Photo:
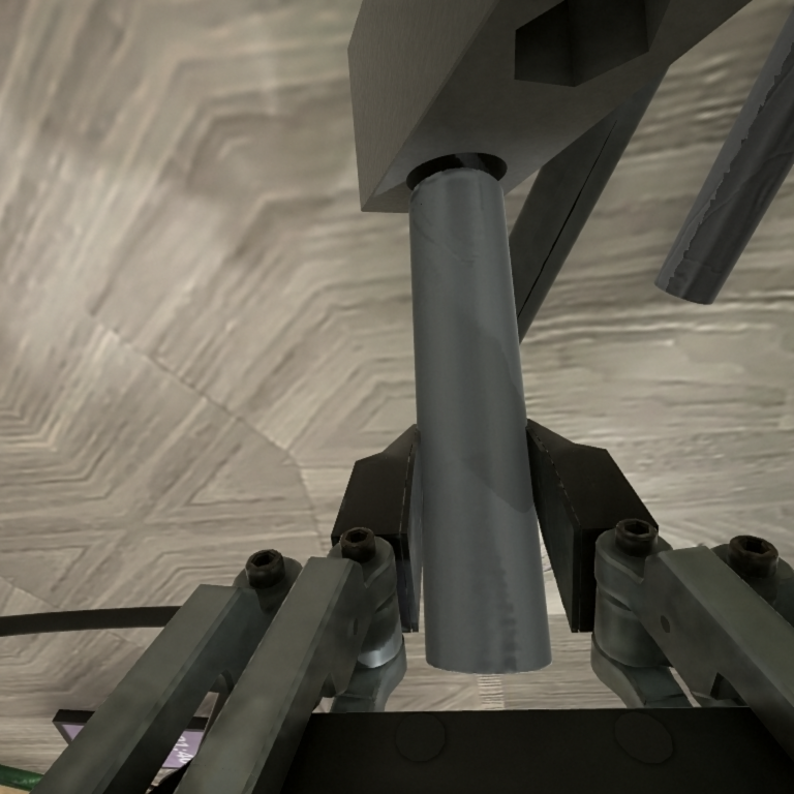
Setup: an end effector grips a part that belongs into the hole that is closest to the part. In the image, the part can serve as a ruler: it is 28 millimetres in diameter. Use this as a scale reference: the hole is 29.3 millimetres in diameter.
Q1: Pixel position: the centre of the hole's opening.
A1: (456, 176)
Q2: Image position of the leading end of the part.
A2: (455, 201)
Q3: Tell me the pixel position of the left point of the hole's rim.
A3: (406, 184)
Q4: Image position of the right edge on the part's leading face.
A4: (503, 194)
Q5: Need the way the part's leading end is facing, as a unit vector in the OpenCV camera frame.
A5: [-0.03, -0.95, 0.30]
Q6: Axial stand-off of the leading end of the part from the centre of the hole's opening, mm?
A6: 5.8 mm
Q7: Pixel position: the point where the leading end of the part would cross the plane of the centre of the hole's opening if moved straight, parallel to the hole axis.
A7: (453, 181)
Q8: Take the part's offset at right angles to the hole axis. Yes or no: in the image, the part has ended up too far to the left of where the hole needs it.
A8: Yes
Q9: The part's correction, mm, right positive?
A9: 0.8 mm
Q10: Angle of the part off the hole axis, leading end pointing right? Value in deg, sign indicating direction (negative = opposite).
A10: 0
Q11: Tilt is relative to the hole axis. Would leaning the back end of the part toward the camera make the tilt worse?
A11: Yes
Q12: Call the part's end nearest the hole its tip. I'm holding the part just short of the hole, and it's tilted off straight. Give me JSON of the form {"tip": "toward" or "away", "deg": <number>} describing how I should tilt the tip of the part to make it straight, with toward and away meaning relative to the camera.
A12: {"tip": "toward", "deg": 18}
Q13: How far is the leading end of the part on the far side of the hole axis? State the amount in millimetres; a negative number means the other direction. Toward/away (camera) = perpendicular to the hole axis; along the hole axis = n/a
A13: 3.3
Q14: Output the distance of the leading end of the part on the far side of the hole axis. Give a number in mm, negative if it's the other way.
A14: 3.3
